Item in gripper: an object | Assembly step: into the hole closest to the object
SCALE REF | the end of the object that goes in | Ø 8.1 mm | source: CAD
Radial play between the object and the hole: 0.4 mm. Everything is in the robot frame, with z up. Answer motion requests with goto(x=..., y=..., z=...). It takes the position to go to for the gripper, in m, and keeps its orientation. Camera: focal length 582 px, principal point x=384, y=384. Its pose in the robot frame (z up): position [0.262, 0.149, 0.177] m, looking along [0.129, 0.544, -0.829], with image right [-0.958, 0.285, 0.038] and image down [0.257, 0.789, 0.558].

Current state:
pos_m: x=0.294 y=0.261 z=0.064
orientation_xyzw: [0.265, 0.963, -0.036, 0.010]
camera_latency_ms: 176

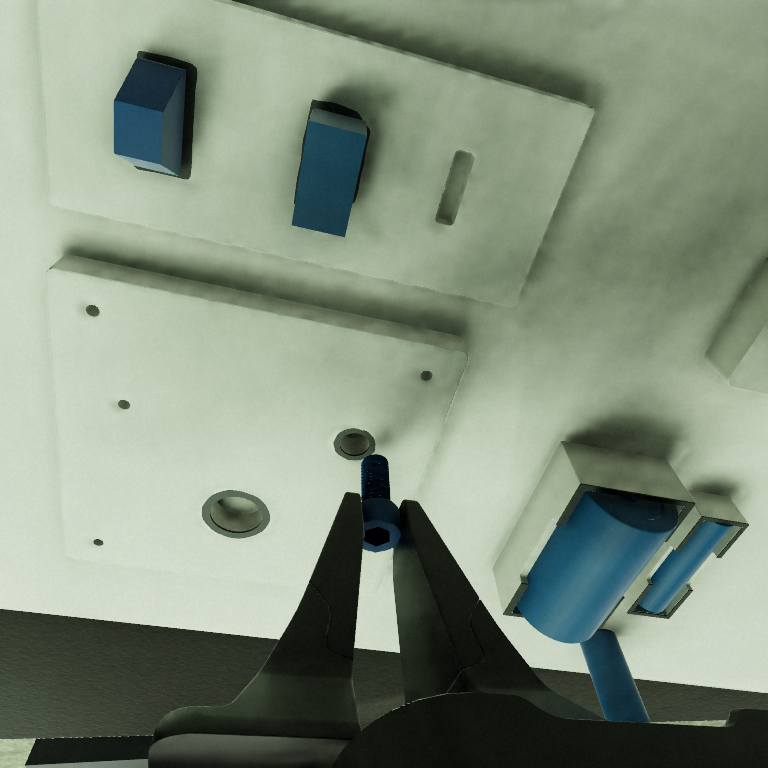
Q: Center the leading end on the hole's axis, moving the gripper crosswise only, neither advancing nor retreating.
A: goto(x=0.299, y=0.258, z=0.064)

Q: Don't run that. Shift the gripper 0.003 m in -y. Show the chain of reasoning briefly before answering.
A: Now at x=0.294 y=0.261 z=0.064
Move by x=0.000 y=-0.003 z=0.000
x: 0.294 + 0.000 = 0.294
y: 0.261 - 0.003 = 0.258
z: 0.064 + 0.000 = 0.064
So: goto(x=0.294, y=0.258, z=0.064)
